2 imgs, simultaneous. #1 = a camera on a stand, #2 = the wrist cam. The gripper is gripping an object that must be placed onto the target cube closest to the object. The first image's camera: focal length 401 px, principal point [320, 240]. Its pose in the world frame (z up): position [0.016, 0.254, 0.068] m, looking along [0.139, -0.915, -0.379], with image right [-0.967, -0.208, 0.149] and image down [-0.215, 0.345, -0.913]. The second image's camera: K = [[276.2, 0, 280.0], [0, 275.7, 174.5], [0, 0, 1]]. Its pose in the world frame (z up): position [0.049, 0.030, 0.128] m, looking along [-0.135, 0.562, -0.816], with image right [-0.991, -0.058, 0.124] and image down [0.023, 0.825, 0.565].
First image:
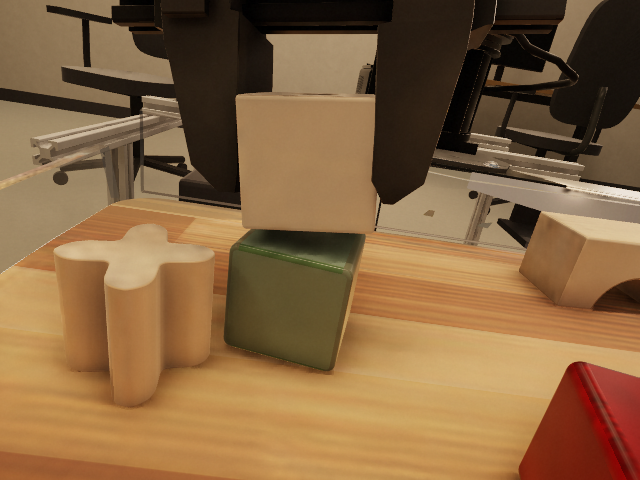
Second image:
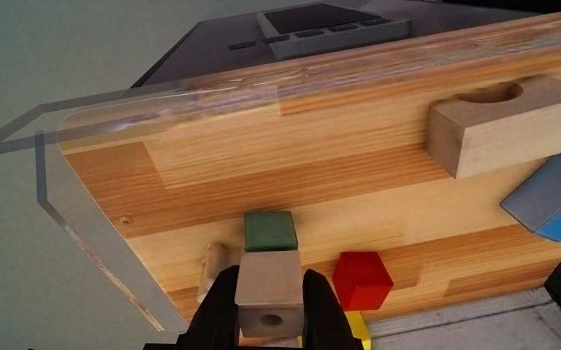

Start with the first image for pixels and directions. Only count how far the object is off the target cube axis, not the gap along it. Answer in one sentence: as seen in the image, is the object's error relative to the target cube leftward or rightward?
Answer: Its error is rightward.

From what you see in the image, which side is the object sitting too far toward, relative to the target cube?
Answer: The right

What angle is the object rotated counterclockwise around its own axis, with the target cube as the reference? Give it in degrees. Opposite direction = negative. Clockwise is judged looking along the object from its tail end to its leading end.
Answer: 8
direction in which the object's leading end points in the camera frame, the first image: [-0.02, 0.93, 0.36]
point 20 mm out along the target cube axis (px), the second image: [275, 297]
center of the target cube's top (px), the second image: [271, 264]
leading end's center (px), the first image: [312, 213]
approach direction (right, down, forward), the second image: [-0.12, -0.56, 0.82]

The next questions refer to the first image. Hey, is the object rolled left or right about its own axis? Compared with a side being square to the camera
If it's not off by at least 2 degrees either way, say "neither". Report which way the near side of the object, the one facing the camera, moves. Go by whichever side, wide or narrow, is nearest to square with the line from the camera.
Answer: left
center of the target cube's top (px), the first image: [305, 235]

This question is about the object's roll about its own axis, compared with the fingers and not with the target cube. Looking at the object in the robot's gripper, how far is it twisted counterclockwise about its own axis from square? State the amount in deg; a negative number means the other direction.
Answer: 7
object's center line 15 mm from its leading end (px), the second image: [272, 293]
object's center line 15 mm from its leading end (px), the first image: [313, 155]
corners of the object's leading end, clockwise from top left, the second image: [241, 251], [300, 249], [302, 283], [249, 285]
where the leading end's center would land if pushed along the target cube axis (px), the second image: [272, 260]

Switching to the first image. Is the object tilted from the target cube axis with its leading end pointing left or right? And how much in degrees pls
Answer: 8 degrees right

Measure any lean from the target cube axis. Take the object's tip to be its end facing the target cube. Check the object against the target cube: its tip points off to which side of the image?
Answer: Right
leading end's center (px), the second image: [273, 268]

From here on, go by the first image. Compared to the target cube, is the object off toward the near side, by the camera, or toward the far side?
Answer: Toward the far side, 3.2 mm.

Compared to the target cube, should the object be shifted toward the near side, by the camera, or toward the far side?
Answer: Toward the near side, 3.2 mm.
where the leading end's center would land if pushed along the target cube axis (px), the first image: [310, 231]
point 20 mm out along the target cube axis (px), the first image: [317, 158]
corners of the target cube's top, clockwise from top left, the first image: [229, 243], [270, 208], [366, 228], [353, 272]

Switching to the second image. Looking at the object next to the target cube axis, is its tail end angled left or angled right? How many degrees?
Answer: 8 degrees left

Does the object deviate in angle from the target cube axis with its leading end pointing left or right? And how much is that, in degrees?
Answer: 8 degrees right
